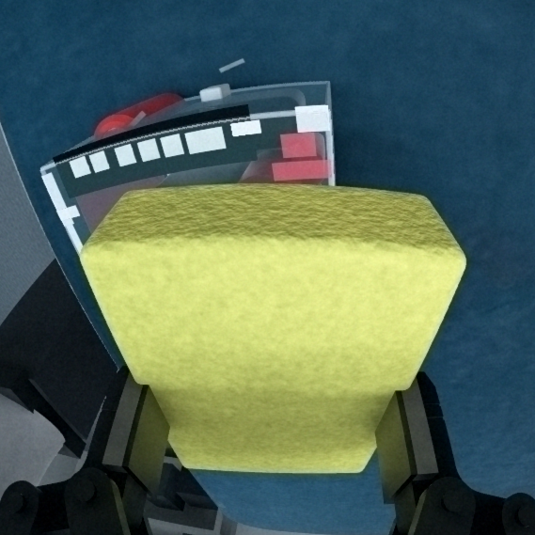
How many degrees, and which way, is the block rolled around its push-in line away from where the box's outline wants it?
7.3° clockwise.

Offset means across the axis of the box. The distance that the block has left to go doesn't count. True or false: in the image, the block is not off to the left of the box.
True

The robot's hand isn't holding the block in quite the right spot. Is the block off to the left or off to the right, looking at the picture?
It's off to the right.

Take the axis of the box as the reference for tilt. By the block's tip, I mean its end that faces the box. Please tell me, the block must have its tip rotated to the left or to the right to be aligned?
To the right.

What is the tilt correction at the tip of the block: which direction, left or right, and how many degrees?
Right, 6.0°

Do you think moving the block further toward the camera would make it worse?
No

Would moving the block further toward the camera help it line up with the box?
Yes
